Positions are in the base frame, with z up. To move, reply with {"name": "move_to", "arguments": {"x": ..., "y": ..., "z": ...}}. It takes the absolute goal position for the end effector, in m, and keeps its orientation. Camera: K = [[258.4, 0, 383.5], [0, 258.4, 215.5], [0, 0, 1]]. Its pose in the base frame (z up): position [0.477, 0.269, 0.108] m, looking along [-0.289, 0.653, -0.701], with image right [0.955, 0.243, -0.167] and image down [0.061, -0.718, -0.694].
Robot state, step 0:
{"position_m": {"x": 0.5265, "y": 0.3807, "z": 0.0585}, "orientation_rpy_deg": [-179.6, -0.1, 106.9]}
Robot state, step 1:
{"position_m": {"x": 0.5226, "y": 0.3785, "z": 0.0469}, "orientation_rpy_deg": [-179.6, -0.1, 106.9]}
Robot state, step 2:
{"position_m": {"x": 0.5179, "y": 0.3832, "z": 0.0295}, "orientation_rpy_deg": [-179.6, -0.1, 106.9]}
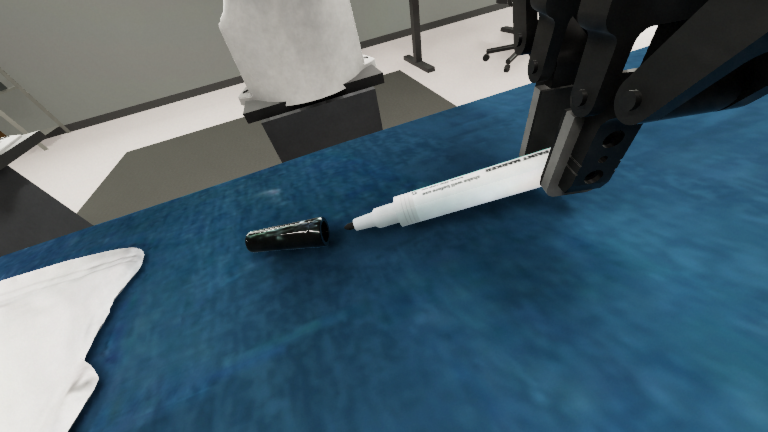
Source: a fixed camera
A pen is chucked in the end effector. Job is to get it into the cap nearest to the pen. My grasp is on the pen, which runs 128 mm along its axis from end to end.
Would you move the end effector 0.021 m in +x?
{"name": "move_to", "arguments": {"x": 0.5389, "y": 0.3832, "z": 0.0295}}

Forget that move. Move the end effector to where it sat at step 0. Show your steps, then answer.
Now at {"x": 0.5179, "y": 0.3832, "z": 0.0295}
Move by {"x": 0.0086, "y": -0.0025, "z": 0.0290}
x: 0.5179 + 0.0086 = 0.5265
y: 0.3832 - 0.0025 = 0.3807
z: 0.0295 + 0.0290 = 0.0585
Answer: {"name": "move_to", "arguments": {"x": 0.5265, "y": 0.3807, "z": 0.0585}}
